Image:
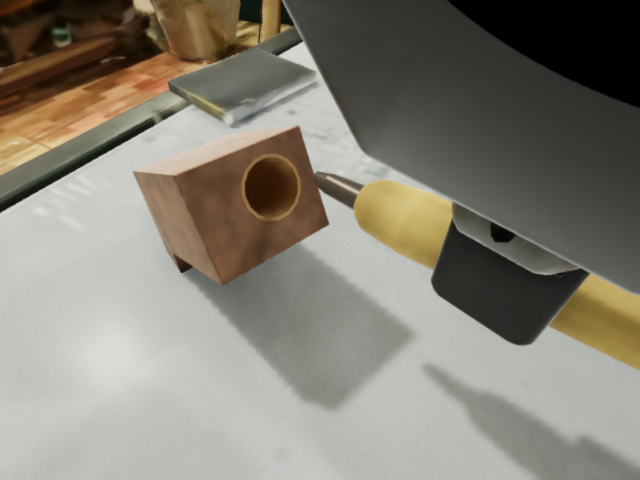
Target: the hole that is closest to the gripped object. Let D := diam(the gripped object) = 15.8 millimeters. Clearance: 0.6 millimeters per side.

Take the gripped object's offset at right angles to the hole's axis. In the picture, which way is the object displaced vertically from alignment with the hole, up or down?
Up
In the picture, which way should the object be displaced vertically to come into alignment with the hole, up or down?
Down
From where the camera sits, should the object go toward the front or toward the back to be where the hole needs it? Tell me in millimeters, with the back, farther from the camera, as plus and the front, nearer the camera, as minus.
-8 mm
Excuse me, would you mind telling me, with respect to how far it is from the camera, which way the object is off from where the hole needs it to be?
Too far from the camera
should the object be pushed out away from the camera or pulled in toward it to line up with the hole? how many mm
pulled in toward the camera, 8 mm
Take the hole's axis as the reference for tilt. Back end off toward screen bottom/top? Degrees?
Toward screen bottom, 16.6°
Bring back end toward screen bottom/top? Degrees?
Toward screen top, 16.6°
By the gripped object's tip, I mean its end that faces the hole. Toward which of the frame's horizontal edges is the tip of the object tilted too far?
Toward the top edge
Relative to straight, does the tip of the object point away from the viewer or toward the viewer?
toward
